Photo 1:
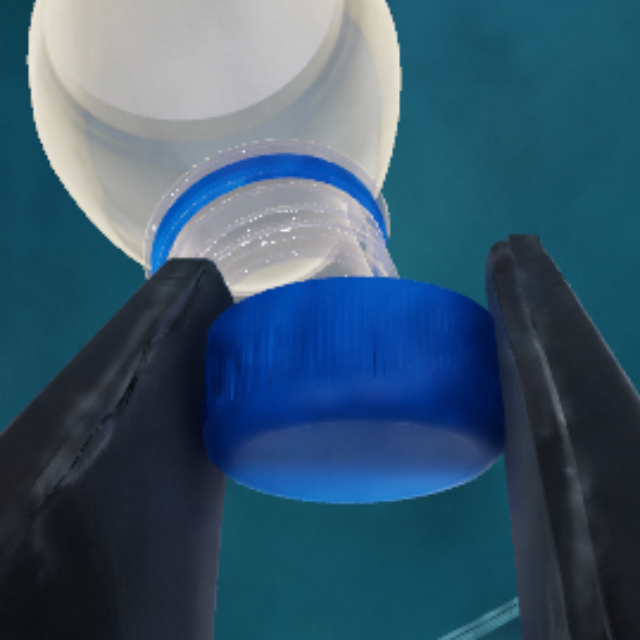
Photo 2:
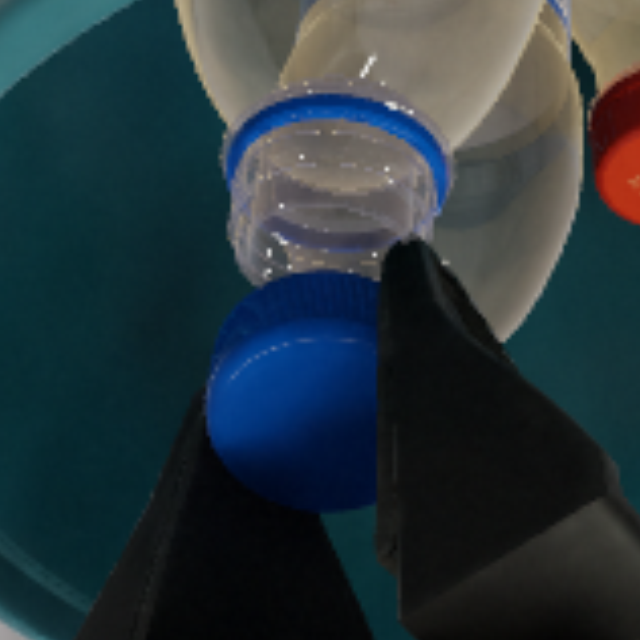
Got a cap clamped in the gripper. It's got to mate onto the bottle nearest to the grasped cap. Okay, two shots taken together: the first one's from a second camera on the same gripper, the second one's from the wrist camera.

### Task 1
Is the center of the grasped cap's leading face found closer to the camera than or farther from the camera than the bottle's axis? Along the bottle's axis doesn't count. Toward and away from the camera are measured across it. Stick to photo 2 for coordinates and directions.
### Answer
Farther
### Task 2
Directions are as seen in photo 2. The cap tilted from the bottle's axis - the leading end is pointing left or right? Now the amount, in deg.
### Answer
Left, 1 degree
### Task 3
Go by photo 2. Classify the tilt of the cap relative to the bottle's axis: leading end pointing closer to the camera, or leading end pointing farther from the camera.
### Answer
Farther
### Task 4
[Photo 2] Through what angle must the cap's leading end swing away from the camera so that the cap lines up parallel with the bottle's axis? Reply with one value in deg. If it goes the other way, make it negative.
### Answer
-23
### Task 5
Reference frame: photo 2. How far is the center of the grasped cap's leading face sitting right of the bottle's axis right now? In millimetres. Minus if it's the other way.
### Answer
1
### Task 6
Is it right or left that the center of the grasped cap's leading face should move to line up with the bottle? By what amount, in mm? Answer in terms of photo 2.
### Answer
Left, 1 mm
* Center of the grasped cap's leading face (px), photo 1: [353, 348]
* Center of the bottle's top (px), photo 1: [296, 332]
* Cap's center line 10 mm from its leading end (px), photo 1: [355, 438]
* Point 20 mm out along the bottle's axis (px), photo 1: [341, 464]
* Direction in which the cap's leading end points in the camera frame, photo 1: [-0.02, -0.77, 0.64]
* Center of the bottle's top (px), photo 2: [327, 259]
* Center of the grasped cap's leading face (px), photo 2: [327, 368]
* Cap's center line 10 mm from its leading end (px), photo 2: [324, 414]
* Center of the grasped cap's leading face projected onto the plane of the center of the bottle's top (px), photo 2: [334, 297]
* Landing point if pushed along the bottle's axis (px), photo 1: [326, 277]
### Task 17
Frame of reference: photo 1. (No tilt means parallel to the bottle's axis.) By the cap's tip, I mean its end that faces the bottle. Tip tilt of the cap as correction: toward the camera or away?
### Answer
As correction, the tip should be tilted 15° away from the camera.
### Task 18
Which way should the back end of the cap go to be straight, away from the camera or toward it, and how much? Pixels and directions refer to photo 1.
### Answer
Toward the camera, 15 degrees.
